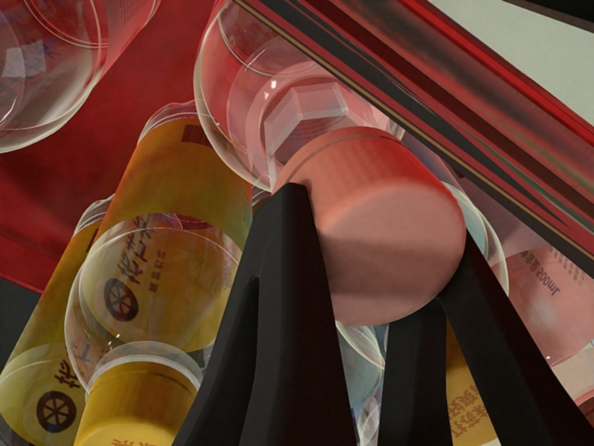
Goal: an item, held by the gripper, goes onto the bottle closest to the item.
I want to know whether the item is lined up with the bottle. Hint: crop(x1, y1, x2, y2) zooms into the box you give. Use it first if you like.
crop(250, 60, 520, 330)
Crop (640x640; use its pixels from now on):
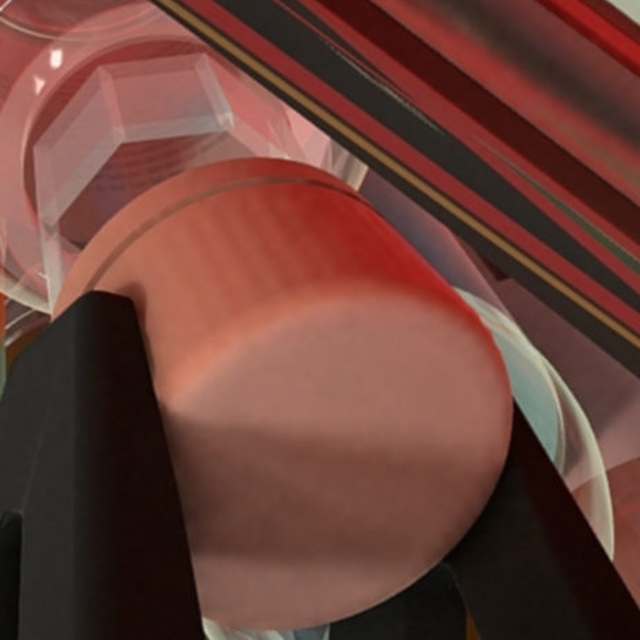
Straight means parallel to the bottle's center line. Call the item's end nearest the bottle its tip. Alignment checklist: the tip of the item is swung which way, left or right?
left
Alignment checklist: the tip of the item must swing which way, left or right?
right
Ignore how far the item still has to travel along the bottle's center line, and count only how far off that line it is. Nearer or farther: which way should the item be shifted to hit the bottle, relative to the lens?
Nearer
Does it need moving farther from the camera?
No.
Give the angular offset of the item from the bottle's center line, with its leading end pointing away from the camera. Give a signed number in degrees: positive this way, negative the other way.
-8
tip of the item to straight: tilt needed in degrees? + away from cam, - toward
+8°
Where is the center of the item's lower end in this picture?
(227, 331)
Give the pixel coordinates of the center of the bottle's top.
(183, 253)
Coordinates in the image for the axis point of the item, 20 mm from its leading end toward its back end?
(329, 473)
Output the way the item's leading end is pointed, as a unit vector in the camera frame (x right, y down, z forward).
[-0.28, -0.51, 0.81]
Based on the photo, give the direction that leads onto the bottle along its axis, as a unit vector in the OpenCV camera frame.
[-0.07, -0.47, 0.88]
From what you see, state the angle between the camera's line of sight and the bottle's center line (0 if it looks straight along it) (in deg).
24°
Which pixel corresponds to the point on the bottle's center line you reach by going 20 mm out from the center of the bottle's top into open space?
(216, 367)
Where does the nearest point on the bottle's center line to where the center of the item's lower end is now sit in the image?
(191, 278)
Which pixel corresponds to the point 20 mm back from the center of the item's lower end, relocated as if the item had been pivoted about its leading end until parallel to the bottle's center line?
(269, 462)
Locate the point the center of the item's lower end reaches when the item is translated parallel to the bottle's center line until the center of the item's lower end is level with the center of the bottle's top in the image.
(219, 305)
